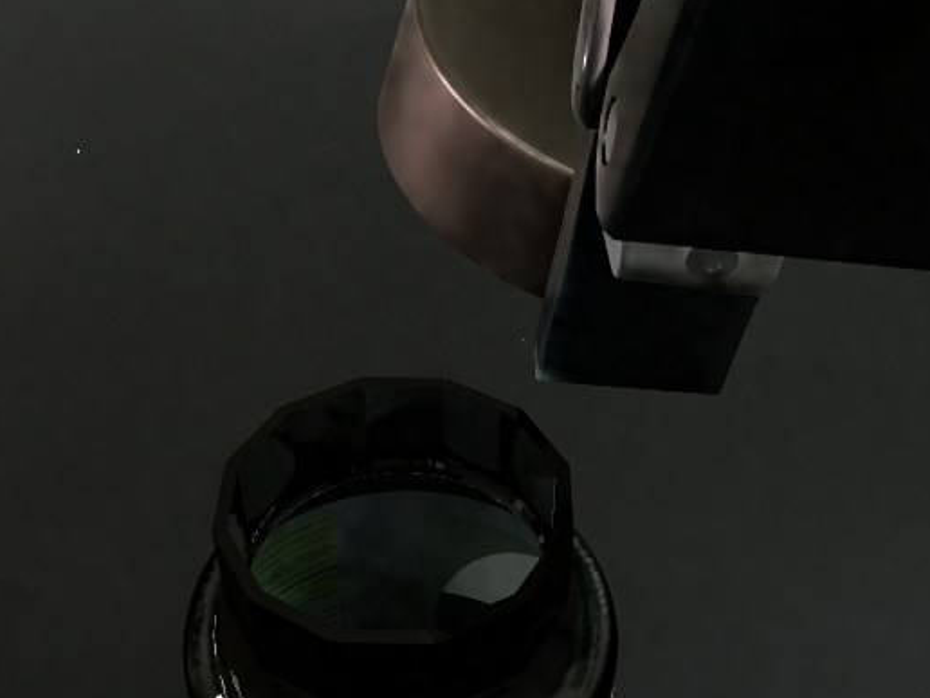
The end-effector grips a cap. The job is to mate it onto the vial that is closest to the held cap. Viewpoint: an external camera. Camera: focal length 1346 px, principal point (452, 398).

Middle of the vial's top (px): (394, 497)
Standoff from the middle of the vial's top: 36.0 mm

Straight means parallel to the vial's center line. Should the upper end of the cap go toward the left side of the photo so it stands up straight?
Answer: Yes

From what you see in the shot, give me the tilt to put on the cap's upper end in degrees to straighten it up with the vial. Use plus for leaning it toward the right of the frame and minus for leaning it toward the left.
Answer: -16°
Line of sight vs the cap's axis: 53°
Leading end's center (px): (584, 159)

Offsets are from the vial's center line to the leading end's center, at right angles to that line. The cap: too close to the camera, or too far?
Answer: Too far

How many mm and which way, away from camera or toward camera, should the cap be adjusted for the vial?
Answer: 25.8 mm toward the camera.
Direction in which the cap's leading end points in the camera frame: [-0.27, 0.61, 0.75]

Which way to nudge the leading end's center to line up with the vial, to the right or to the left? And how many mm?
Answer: Left, 23.9 mm

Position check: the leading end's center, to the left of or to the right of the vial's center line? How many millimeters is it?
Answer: Right, 23.9 mm

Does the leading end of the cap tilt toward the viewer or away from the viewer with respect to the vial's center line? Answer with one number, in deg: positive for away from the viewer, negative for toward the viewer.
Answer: 7
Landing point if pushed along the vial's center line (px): (568, 368)
